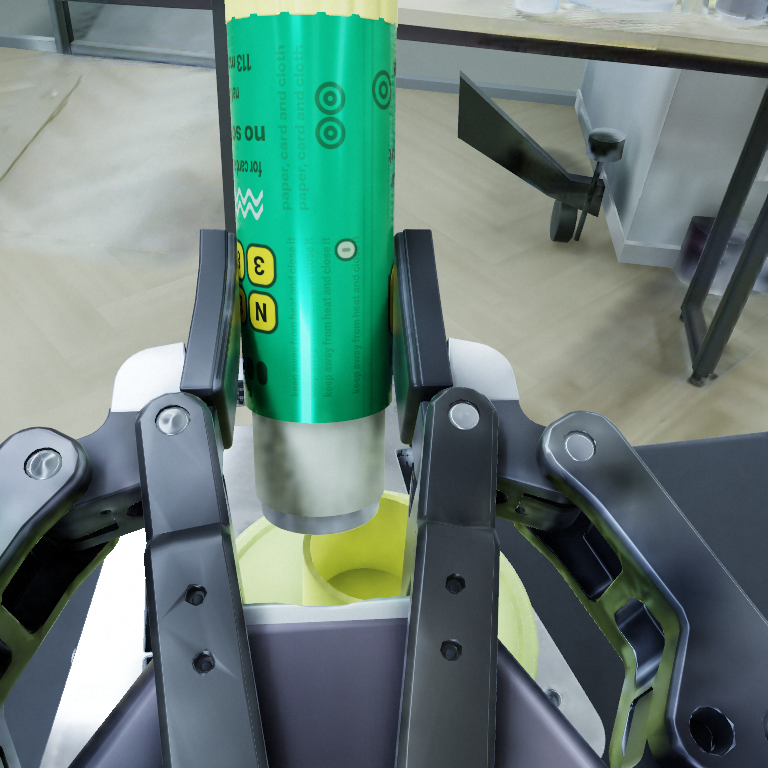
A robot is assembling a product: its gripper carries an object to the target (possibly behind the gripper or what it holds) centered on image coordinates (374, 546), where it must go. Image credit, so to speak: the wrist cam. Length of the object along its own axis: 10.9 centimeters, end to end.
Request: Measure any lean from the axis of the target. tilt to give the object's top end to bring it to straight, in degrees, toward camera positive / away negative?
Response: +24°
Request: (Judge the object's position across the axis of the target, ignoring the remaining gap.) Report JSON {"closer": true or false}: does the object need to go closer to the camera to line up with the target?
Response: {"closer": true}
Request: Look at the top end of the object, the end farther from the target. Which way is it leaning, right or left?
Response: Left
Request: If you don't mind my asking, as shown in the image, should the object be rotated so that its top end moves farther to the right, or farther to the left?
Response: Its top end should move 4° farther to the right.
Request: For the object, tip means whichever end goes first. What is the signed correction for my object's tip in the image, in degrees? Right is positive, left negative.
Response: -4°
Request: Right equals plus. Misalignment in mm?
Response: -12.0 mm
